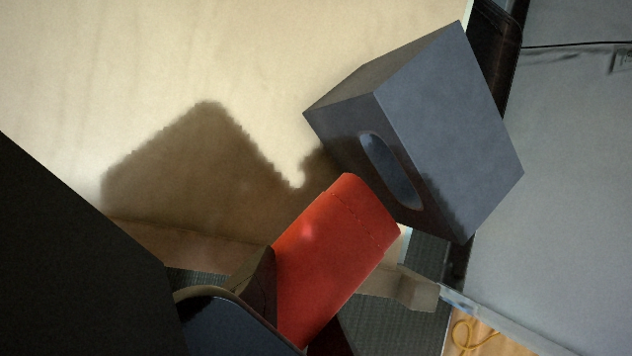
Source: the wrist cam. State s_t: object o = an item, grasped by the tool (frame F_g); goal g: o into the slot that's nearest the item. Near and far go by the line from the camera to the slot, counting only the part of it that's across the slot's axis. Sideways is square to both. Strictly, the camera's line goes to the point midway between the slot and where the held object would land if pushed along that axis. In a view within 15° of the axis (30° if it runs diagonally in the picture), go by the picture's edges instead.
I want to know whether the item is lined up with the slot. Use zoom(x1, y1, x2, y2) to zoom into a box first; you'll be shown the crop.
zoom(230, 70, 510, 350)
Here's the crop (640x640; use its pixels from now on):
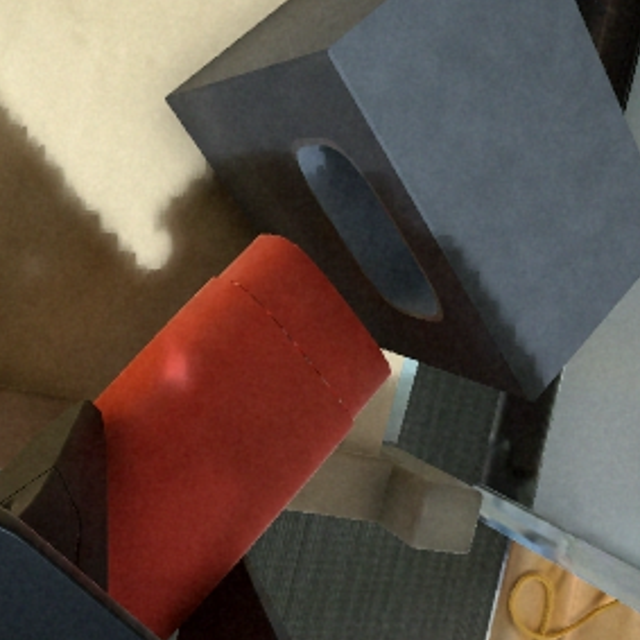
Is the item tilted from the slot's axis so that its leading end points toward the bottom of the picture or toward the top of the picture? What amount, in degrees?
Up, 3°
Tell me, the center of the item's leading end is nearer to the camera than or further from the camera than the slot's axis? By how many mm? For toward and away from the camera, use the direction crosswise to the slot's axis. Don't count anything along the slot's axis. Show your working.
Leading end at (327, 305), slot at (366, 233)
Gap along the axis ≈ 12.8 mm
Pushed straight in, it lands at (367, 264)
Its miss has a component of 21.9 px further from the camera
Scale that way ≈ 2.1 px/mm
Offset = 21.9 / 2.1 = 10.4 mm
=> Further, 10.4 mm
